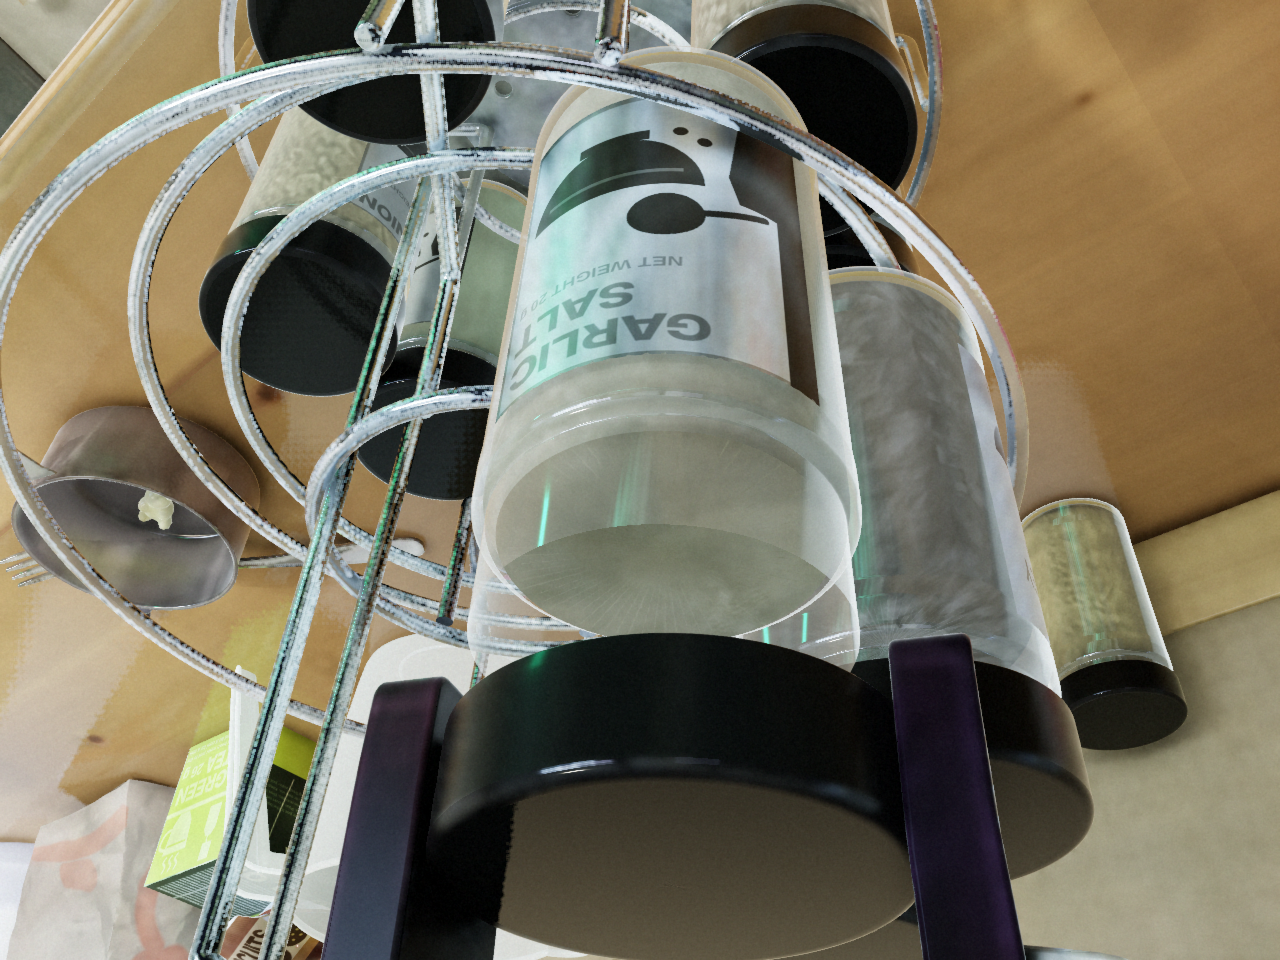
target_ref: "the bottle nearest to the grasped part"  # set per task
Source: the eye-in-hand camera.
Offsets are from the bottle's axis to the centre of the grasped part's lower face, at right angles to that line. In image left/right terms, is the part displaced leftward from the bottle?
No

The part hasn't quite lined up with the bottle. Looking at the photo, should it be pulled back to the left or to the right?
It should be pulled back to the left.

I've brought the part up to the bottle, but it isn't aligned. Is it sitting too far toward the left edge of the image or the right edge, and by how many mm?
The right edge, 1.9 mm

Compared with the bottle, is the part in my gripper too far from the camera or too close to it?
It's too far from the camera.
